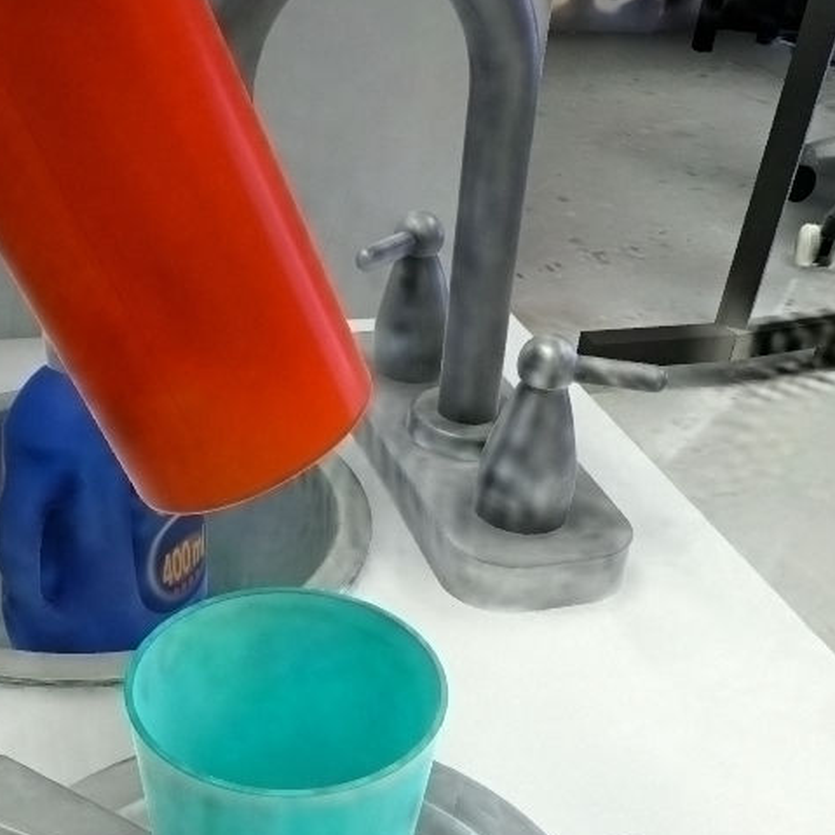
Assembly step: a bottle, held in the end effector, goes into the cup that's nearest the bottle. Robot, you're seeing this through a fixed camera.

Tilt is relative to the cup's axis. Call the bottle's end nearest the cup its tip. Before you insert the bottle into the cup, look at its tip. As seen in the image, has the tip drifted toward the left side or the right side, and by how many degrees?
The right side, 27 degrees
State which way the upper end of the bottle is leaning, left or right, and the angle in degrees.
Left, 27 degrees
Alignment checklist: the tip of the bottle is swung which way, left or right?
right
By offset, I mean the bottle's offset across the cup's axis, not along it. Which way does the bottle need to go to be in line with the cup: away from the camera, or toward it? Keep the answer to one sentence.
It needs to go toward the camera.
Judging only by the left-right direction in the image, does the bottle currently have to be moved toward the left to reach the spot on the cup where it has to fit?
No
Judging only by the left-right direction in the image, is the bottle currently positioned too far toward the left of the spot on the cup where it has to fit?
Yes
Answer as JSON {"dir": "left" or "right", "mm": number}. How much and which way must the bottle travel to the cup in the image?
{"dir": "right", "mm": 5.1}
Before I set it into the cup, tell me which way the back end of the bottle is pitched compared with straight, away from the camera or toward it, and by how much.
Away from the camera by 3°
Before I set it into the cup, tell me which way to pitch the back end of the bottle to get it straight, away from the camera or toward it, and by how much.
Toward the camera by 3°
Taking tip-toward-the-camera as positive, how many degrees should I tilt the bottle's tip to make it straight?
-3 degrees
